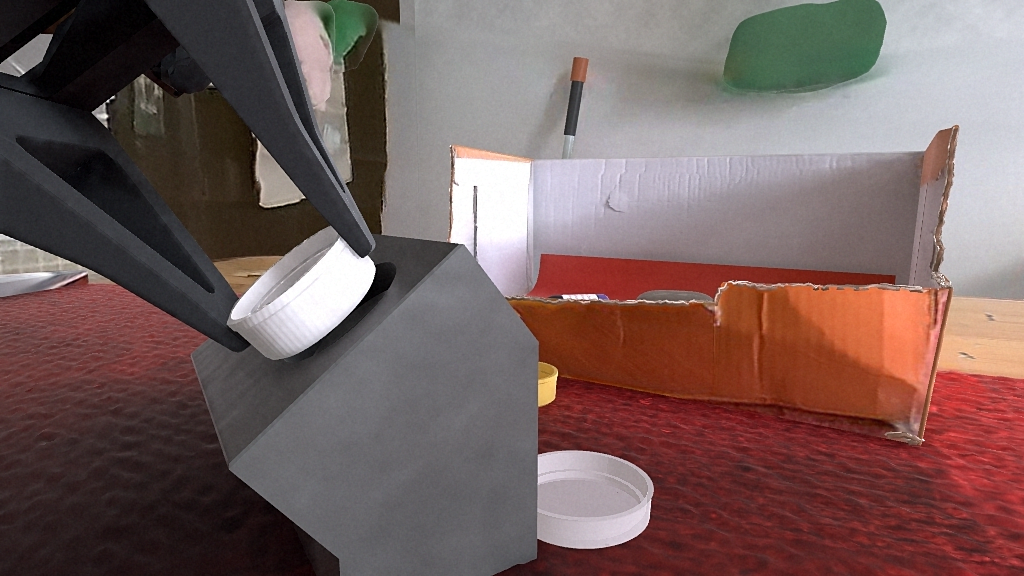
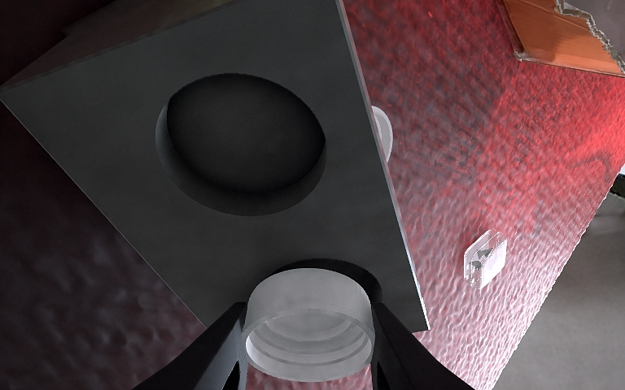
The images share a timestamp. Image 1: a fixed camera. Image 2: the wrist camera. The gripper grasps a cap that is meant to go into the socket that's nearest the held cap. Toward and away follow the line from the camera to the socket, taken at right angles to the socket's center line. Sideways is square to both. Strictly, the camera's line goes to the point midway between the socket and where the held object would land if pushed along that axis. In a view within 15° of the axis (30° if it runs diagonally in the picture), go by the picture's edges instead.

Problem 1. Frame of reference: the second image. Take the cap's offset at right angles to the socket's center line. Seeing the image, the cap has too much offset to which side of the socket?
The left
